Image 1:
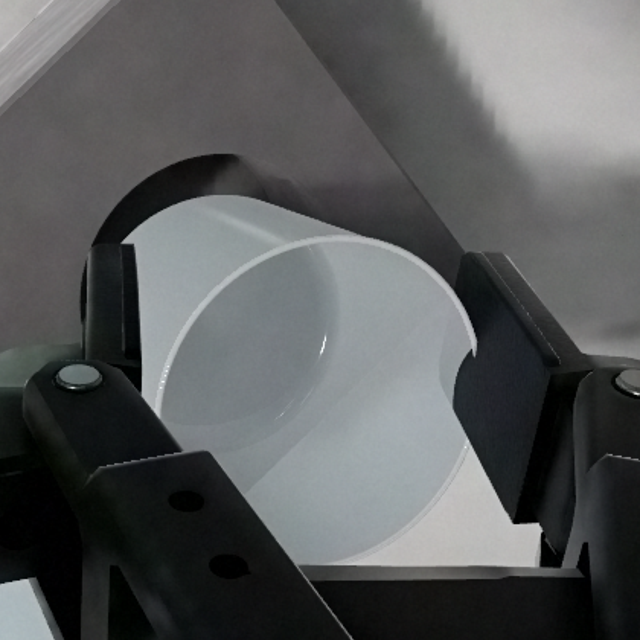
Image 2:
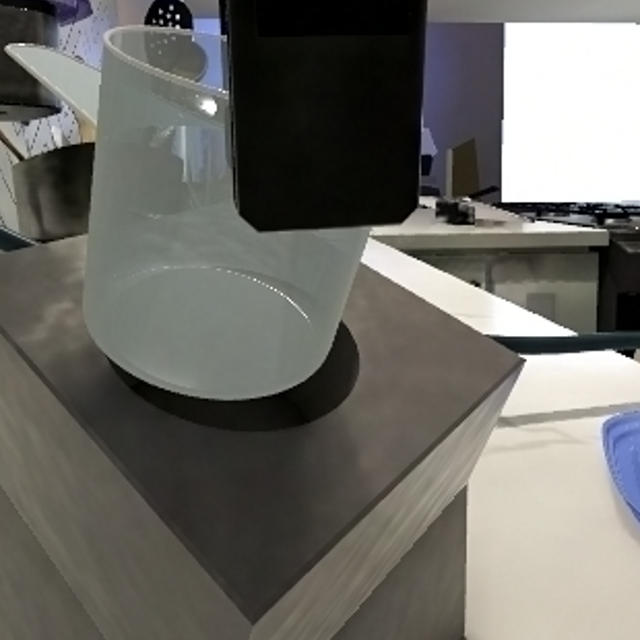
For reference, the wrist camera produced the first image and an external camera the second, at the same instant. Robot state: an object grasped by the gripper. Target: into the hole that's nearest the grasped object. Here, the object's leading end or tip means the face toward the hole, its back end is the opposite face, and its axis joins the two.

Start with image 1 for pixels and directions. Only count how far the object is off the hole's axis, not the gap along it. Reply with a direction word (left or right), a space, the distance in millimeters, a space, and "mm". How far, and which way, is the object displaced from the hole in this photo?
left 1 mm
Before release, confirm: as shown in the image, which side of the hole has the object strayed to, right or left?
Left
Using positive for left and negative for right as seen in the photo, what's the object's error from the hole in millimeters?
+1 mm
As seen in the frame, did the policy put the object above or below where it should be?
Below
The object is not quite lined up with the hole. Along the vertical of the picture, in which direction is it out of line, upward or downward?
Downward
